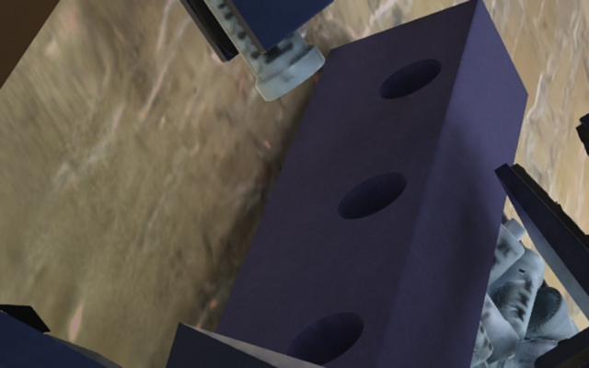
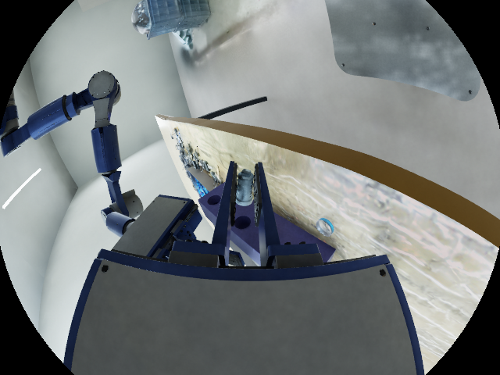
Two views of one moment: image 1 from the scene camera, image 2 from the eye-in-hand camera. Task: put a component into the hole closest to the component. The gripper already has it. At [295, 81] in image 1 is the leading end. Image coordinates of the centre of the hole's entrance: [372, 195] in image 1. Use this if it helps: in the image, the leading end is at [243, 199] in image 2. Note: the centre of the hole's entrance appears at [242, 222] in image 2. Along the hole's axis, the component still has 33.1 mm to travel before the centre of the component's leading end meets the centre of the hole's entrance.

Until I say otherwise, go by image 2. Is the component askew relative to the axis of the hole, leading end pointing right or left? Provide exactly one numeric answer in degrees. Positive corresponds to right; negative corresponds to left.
-14

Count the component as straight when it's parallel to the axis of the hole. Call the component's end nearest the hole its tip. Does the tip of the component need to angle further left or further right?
Further right

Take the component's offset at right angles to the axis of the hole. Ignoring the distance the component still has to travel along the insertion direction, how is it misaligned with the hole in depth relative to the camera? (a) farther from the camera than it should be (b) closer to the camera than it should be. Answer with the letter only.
b

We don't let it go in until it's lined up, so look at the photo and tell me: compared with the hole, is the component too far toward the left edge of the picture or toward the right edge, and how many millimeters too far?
Toward the right edge, 7.5 mm

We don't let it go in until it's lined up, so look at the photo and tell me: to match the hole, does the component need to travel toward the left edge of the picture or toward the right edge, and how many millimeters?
Toward the left edge, 7.5 mm
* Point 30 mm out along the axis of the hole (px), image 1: [317, 95]
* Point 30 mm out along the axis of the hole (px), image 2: [236, 203]
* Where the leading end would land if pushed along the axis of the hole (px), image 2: [249, 221]
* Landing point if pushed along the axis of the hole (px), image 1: [355, 190]
